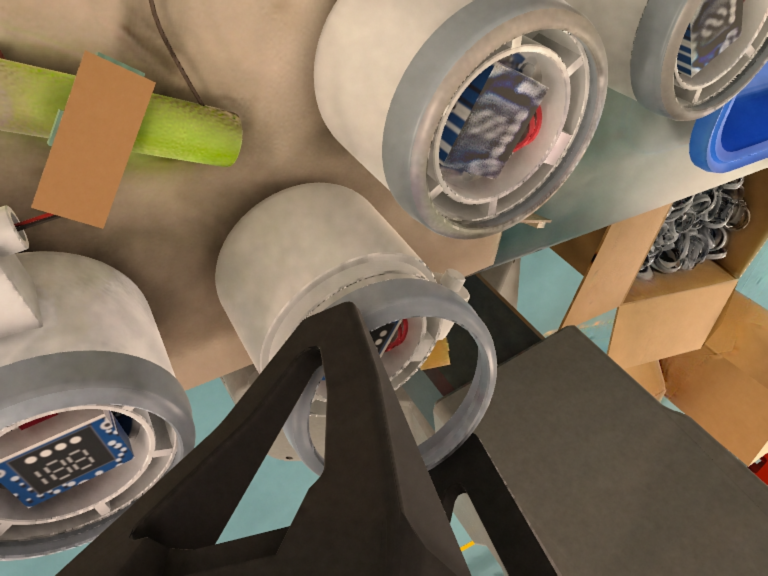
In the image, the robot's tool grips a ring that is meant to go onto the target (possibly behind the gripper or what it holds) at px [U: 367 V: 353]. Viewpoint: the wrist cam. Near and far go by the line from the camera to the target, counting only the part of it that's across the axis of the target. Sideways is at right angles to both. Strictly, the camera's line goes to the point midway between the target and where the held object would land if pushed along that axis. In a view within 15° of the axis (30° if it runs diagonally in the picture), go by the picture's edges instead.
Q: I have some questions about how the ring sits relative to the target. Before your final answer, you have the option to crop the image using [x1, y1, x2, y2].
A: [210, 180, 530, 500]
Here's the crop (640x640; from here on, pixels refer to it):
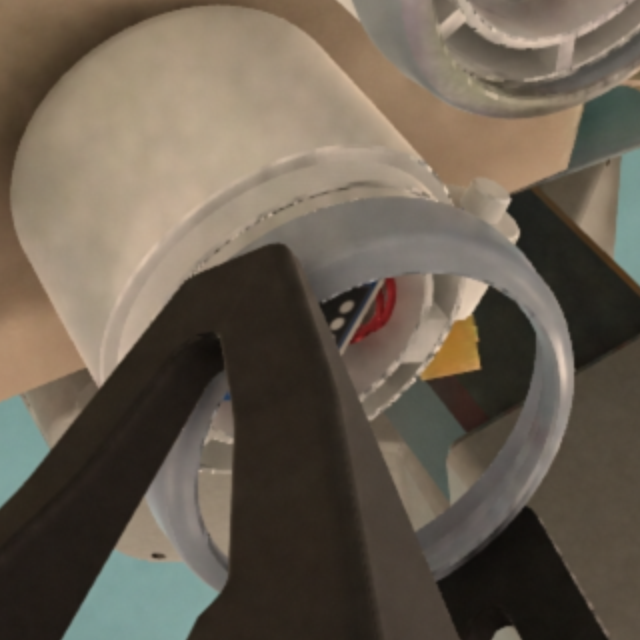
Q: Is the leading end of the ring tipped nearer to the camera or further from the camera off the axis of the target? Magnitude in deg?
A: further, 16°
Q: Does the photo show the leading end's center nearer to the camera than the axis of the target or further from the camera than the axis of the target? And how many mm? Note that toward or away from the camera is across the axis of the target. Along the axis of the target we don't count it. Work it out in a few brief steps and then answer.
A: Leading end at x=352, y=398, target at x=315, y=346
Gap along the axis ≈ 10.8 mm
Pushed straight on, it lands at x=314, y=345
Its miss has a component of 1.7 px nearer to the camera
Scale that way ≈ 4.12 px/mm
Offset = 1.7 / 4.12 = 0.4 mm
So: nearer, 0.4 mm
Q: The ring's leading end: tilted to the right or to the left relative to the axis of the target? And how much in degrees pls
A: 0°
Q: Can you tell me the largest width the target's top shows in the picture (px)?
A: 369 px
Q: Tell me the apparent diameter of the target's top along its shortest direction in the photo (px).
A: 213 px
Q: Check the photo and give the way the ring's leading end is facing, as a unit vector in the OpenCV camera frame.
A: [-0.38, -0.42, 0.82]
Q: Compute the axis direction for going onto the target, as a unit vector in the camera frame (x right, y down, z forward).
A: [-0.49, -0.59, 0.63]
